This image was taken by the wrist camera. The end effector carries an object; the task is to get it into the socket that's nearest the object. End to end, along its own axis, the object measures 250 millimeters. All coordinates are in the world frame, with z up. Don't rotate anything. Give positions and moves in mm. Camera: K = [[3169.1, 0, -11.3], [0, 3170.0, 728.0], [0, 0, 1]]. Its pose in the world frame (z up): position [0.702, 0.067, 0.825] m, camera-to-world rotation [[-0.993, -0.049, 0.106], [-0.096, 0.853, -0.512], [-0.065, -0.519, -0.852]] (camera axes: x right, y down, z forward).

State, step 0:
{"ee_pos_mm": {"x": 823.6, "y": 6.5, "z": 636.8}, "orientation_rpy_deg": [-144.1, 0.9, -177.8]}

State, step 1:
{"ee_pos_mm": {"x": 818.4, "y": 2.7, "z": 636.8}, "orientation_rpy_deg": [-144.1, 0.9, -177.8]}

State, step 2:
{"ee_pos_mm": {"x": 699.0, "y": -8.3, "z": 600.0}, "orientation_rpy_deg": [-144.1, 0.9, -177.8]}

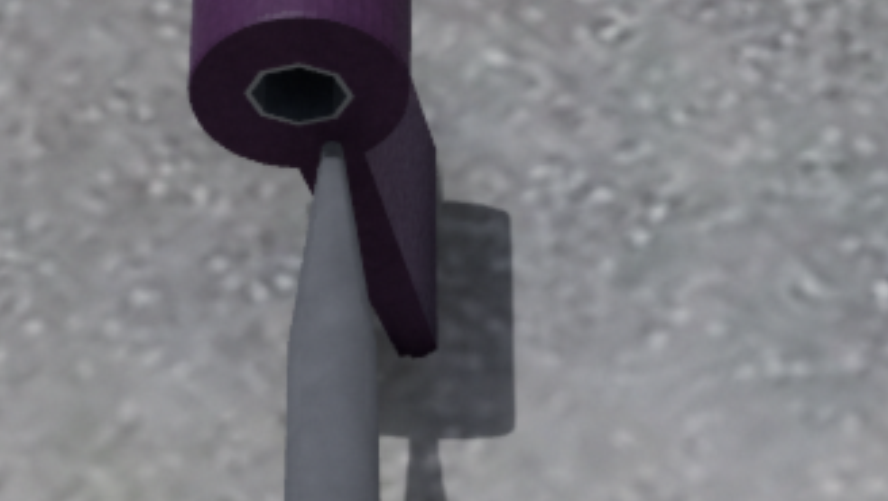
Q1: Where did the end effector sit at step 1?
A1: {"x": 818.4, "y": 2.7, "z": 636.8}
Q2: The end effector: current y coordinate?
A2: -8.3
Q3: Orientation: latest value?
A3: [-144.1, 0.9, -177.8]
